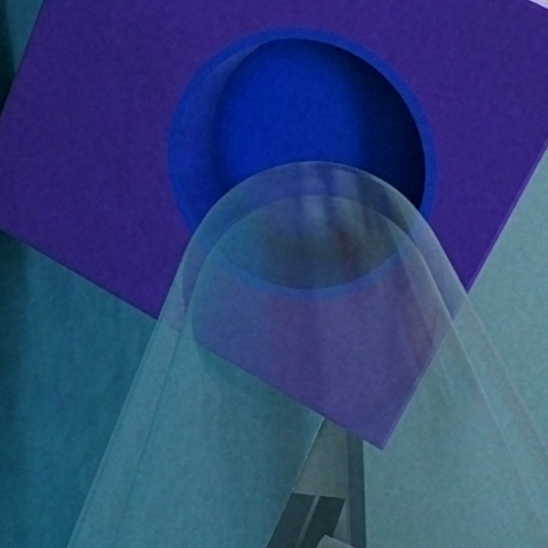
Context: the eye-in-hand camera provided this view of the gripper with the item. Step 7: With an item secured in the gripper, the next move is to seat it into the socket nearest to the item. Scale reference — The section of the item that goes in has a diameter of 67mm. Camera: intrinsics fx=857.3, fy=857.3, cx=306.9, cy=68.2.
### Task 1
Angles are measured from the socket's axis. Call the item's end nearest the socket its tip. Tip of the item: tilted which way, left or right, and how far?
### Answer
15° to the left

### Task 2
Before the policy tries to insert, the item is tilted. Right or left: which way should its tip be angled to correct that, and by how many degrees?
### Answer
Right, 15 degrees

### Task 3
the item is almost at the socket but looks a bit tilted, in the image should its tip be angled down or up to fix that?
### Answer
its tip should be angled up.

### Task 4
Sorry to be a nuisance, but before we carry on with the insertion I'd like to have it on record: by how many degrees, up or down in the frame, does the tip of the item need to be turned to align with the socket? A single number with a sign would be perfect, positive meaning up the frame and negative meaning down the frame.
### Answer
+2°

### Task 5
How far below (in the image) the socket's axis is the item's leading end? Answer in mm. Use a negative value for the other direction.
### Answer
27.5

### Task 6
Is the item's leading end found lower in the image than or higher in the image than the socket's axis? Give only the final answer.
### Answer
lower

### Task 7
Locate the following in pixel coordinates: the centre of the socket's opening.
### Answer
[296, 166]

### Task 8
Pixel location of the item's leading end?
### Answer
[313, 289]

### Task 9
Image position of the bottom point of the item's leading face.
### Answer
[313, 414]

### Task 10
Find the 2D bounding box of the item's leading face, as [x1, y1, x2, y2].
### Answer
[181, 160, 444, 414]

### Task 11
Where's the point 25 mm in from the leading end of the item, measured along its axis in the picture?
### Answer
[315, 330]

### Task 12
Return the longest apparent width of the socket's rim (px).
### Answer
257

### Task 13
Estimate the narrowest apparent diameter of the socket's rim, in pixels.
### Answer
239

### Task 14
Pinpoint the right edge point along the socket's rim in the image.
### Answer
[425, 174]

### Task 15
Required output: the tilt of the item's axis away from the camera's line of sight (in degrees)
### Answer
21

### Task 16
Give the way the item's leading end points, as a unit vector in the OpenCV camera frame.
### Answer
[-0.01, -0.11, 0.99]

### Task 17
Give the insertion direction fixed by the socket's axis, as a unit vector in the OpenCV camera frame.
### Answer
[0.25, -0.14, 0.96]

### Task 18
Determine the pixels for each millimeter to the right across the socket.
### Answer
3.6

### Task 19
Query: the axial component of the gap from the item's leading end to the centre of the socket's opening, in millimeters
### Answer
15.2

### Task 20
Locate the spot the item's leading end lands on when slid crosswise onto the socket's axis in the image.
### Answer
[280, 181]

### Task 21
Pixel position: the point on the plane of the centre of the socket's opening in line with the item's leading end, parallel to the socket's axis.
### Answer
[326, 267]
